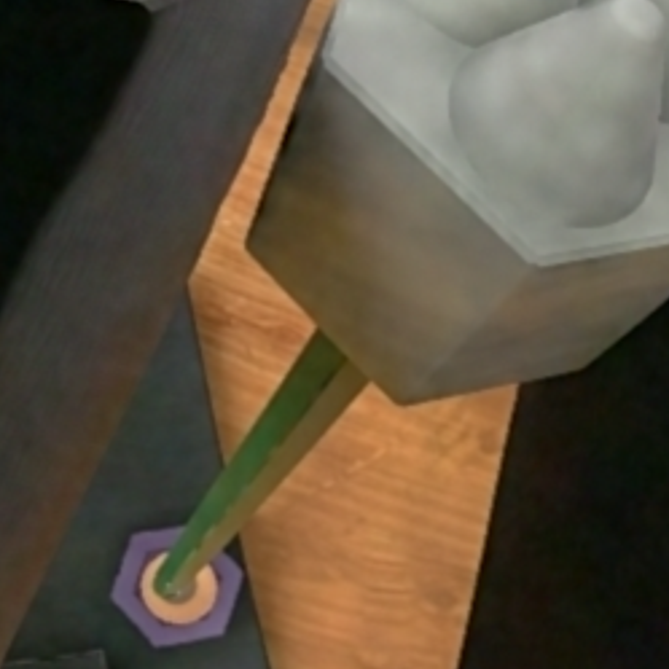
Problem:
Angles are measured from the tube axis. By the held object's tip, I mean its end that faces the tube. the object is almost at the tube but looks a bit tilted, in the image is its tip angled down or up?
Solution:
its tip is angled down.

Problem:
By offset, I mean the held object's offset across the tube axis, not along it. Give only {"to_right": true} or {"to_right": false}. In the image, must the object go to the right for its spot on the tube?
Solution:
{"to_right": true}

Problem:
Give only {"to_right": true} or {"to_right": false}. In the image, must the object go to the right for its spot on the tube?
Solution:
{"to_right": true}

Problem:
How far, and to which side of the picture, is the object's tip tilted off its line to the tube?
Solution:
6° to the left
